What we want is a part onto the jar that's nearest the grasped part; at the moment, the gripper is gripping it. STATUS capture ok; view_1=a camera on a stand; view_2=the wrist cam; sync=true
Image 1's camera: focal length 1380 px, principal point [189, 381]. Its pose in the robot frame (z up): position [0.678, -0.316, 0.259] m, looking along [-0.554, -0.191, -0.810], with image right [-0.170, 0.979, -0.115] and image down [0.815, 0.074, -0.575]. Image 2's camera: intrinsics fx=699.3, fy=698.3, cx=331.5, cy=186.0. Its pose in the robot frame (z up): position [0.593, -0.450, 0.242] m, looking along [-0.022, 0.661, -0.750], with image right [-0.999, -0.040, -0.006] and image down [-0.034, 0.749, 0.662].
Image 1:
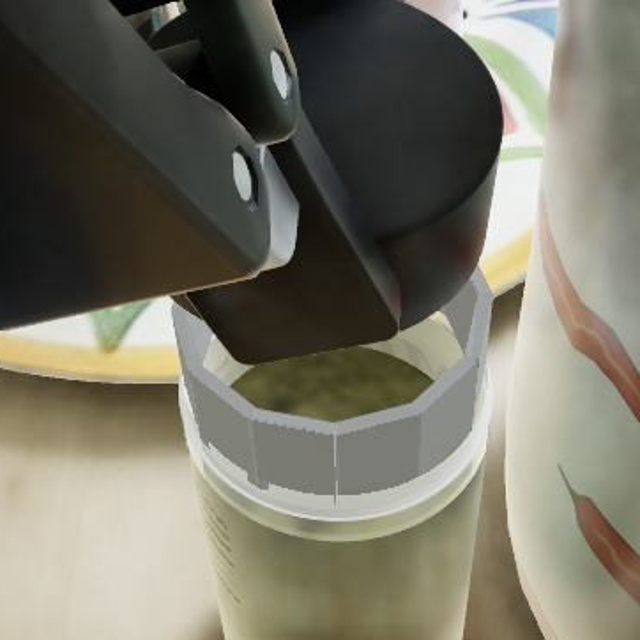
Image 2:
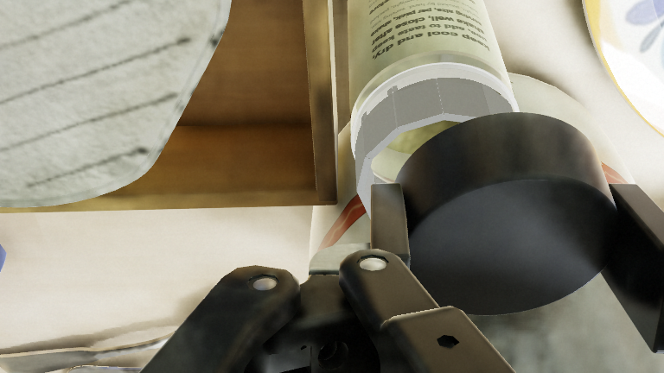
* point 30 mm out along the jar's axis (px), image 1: [322, 144]
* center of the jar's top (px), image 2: [444, 184]
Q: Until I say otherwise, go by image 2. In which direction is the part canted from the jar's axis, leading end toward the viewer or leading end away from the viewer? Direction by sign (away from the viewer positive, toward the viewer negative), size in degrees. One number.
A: -4
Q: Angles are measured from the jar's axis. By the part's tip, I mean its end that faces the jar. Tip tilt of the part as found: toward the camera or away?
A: As found, the tip is tilted 4° toward the camera.
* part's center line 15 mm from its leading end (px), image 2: [505, 238]
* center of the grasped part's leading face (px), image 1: [304, 208]
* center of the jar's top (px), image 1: [330, 299]
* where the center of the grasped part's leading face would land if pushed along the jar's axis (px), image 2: [488, 172]
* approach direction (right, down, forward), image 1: [0.11, 0.57, 0.81]
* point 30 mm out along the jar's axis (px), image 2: [460, 274]
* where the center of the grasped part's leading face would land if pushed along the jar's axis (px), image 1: [306, 240]
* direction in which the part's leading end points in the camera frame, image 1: [0.04, 0.59, 0.81]
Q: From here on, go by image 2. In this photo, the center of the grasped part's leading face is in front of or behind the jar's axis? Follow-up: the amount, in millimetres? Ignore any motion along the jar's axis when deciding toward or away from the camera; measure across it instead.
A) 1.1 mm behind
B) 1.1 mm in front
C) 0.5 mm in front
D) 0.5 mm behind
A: B
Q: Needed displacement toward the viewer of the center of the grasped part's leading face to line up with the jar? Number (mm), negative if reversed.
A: -1.1
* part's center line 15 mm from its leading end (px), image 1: [307, 128]
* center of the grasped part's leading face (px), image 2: [493, 190]
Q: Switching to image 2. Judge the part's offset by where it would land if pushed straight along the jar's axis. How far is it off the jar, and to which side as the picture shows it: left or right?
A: 11.3 mm to the right
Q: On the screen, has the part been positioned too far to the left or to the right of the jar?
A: It has been positioned too far to the right.
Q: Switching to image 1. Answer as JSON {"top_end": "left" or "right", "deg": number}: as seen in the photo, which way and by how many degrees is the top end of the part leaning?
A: {"top_end": "right", "deg": 4}
